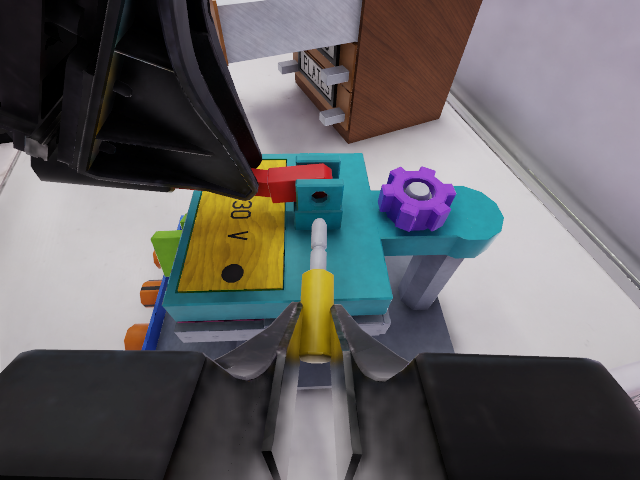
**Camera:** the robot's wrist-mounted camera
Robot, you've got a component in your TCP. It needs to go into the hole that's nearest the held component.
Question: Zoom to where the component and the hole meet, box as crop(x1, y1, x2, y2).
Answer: crop(230, 150, 360, 280)
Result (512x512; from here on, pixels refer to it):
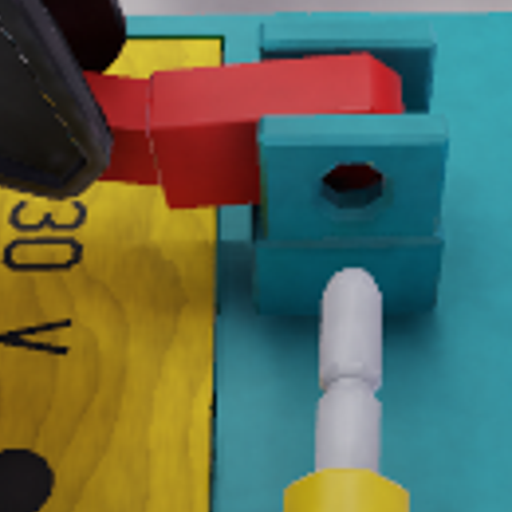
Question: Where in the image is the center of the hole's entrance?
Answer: [353, 192]
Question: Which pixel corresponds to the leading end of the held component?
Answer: [352, 278]
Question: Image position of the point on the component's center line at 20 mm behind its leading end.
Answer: [349, 400]
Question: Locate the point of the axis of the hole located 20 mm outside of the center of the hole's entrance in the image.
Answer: [357, 293]
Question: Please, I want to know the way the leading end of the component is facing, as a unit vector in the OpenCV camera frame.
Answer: [0.02, -0.83, 0.56]
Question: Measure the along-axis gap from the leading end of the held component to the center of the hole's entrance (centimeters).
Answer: 2.10 cm
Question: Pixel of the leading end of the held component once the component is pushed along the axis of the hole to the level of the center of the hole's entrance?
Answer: [348, 170]
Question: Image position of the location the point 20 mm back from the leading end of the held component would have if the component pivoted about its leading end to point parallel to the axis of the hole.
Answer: [357, 396]
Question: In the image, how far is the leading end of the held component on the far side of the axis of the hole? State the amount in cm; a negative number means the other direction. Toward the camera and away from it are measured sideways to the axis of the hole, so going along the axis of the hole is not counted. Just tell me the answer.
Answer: -0.46
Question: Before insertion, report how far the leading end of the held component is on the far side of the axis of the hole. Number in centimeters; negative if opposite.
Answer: -0.46
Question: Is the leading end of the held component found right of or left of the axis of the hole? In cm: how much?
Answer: Left, 0.06 cm
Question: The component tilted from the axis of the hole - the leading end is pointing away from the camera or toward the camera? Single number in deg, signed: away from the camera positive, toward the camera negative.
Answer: -2.7
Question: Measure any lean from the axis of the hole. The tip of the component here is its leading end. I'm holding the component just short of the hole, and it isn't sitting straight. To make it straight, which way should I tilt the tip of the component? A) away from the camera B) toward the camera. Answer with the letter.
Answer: A
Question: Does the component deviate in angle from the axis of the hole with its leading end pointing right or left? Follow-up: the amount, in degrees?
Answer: Right, 3.3°
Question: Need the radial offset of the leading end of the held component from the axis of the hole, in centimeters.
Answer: 0.47 cm
